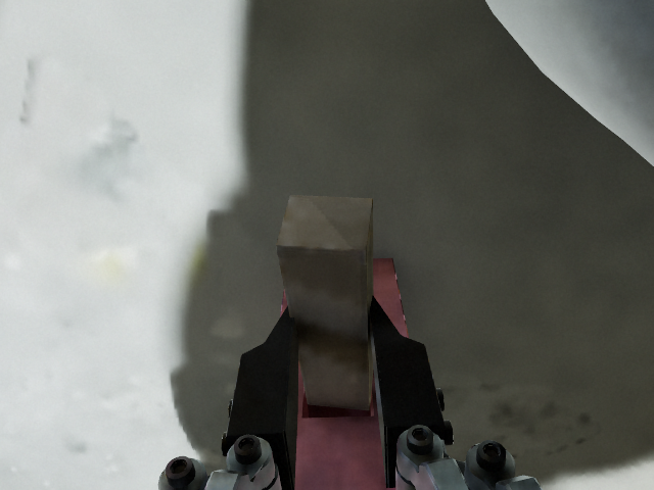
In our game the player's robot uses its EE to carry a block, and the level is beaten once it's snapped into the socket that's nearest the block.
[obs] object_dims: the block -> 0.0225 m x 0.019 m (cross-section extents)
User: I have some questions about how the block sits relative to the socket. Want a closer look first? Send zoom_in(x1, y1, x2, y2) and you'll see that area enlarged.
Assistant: zoom_in(220, 130, 540, 450)
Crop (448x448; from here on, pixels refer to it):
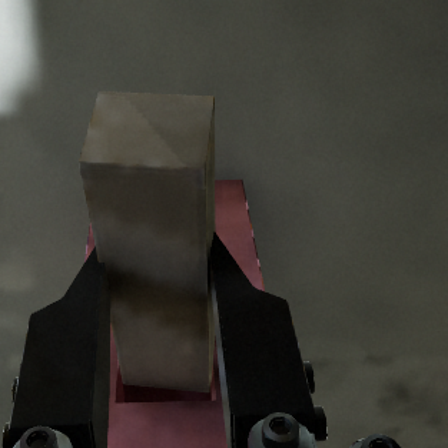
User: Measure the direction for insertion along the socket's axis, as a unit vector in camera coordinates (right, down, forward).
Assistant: [0.05, 0.88, 0.48]
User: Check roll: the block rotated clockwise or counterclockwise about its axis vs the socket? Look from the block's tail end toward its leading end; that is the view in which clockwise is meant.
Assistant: clockwise
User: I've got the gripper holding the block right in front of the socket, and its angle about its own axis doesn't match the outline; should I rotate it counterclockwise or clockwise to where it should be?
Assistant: Rotate it 9° counterclockwise.
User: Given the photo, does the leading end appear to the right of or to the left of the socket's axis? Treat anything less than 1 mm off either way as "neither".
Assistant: right
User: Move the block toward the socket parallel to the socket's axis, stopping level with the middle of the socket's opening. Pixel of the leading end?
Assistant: (171, 368)
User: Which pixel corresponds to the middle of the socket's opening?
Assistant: (165, 370)
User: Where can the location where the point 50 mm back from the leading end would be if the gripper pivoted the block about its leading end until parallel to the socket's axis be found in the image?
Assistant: (162, 193)
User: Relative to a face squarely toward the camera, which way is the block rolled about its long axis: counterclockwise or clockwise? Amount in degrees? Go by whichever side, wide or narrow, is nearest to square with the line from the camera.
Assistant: clockwise, 12°
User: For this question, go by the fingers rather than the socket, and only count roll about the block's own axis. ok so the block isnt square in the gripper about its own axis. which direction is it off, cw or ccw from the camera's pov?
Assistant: cw
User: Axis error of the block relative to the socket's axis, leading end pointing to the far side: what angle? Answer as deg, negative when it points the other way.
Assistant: 18
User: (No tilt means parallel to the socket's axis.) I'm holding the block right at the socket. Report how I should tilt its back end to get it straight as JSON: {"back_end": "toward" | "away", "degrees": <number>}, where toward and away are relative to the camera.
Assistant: {"back_end": "away", "degrees": 18}
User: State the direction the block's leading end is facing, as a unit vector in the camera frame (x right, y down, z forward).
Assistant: [0.07, 0.69, 0.72]
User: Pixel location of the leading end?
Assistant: (170, 355)
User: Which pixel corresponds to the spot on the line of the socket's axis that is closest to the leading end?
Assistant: (164, 357)
